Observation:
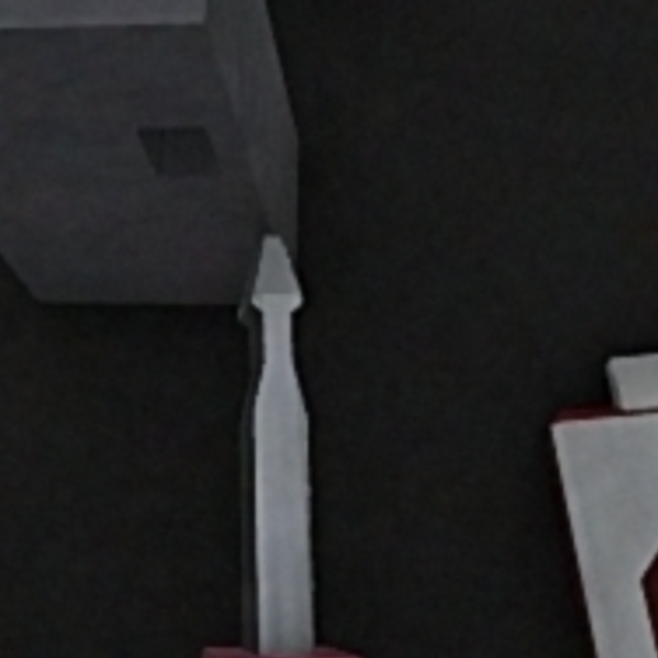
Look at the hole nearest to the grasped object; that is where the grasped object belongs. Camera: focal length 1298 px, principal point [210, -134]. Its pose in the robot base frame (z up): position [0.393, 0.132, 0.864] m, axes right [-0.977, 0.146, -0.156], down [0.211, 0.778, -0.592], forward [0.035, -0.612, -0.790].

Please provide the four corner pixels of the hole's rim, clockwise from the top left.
[134, 128], [205, 127], [223, 176], [157, 176]
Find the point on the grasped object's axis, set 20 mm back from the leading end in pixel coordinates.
[273, 460]
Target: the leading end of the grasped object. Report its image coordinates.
[267, 242]
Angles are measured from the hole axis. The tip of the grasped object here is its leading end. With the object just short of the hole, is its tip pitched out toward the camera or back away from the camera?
Out toward the camera
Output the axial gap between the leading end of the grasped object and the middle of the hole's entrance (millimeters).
9.4
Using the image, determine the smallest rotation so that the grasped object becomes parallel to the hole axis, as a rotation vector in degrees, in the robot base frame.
[8, -2, -2]
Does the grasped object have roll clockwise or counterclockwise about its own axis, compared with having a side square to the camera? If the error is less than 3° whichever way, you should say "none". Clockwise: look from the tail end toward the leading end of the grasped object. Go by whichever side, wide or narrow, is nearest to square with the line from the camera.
clockwise
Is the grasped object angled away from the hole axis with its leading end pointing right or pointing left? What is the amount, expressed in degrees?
4° left
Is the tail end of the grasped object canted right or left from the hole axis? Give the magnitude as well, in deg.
4° right
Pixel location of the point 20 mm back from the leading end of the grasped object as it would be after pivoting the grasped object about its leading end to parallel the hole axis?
[261, 455]
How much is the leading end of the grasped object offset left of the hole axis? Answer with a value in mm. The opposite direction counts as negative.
-9.5
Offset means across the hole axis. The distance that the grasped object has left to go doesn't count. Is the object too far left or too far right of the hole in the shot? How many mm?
Right, 9.5 mm
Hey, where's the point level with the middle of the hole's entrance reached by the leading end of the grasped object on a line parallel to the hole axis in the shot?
[270, 155]
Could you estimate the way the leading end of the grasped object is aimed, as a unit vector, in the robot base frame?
[-0.16, -0.98, 0.15]
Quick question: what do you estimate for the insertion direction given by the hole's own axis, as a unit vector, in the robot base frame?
[-0.20, -0.98, 0.00]
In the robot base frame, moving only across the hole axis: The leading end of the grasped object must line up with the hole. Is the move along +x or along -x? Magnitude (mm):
9.3 mm +x
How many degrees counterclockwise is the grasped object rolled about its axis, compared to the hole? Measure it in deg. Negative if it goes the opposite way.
-15
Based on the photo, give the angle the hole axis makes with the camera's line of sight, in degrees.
66
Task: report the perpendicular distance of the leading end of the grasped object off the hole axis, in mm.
9.5
